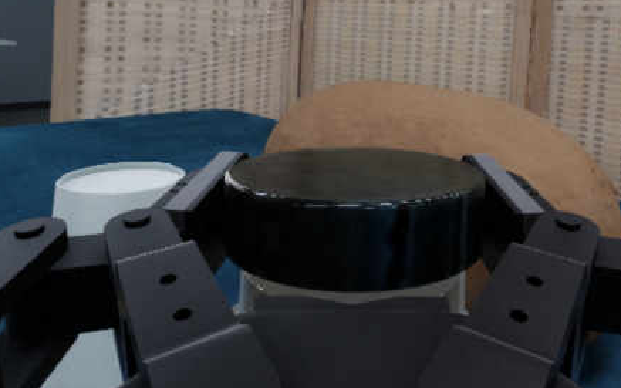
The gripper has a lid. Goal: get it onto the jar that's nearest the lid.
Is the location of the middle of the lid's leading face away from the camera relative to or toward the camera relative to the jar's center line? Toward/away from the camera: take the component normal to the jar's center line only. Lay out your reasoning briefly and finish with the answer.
Leading end at (354, 235), jar at (354, 253)
Gap along the axis ≈ 6.0 mm
Pushed straight on, it lands at (353, 258)
Its miss has a component of 5.5 px toward the camera
Scale that way ≈ 1.65 px/mm
Offset = 5.5 / 1.65 = 3.3 mm
=> Toward
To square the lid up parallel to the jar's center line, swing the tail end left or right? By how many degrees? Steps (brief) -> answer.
Leading end at (354, 235)
10 mm back along its center line: (355, 196)
If it were straight, that would be at (356, 197)
The difference has a component of 0.9 px left
At about 3.92 px/mm, that's 0.9 / 3.92 = 0.2 mm
Its tail end leans asin(0.2 / 10) = 1° that way, so its leading end points right
=> Right, 1°
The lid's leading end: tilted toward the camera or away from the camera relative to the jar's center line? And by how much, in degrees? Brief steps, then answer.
Leading end at (354, 235)
10 mm back along its center line: (355, 196)
If it were straight, that would be at (356, 197)
The difference has a component of 0.6 px away from the camera
At about 1.23 px/mm, that's 0.6 / 1.23 = 0.5 mm
Its tail end leans asin(0.5 / 10) = 3° that way, so its leading end points toward the camera
=> Toward, 3°
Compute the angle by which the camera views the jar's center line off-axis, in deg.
67°
